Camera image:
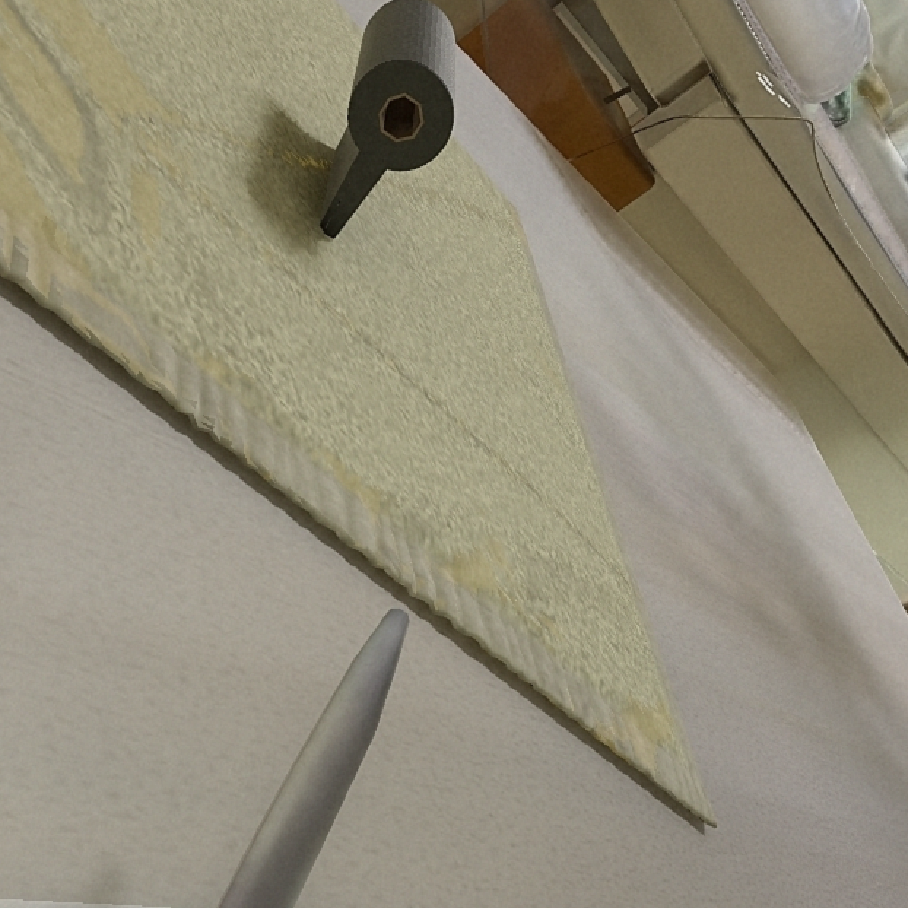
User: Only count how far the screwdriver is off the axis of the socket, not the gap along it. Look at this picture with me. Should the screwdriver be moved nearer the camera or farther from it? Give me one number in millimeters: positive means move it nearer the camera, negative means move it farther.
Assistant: +2.1 mm

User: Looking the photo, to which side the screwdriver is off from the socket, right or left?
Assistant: Right

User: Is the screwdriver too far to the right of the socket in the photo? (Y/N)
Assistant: Y

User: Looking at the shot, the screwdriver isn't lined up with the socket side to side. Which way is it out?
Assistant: Right

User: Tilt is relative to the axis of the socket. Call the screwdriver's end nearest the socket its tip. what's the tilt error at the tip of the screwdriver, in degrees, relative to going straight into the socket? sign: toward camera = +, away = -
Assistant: +5°

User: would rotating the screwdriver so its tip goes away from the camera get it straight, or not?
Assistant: yes

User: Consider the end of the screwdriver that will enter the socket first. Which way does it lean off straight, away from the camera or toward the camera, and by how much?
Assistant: Toward the camera, 5°

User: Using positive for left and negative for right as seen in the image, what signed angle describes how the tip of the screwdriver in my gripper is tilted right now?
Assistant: -16°
